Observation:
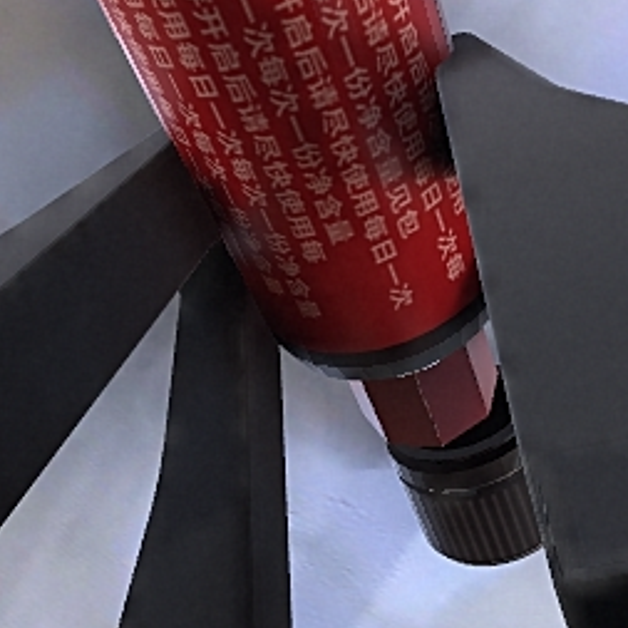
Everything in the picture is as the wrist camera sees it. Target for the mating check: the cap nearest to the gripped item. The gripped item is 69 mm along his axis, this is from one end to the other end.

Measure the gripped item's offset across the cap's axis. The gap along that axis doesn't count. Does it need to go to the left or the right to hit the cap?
right

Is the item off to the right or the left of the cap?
It's off to the left.

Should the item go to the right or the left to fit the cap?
It should go to the right.

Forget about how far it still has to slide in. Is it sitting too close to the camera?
Yes

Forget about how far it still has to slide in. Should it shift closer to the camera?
No

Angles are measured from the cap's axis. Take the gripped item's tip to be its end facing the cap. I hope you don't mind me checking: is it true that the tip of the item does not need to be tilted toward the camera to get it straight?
No

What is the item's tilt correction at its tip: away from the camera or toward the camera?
The tip needs 14° toward the camera.

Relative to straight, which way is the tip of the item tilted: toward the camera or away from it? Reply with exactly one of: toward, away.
away
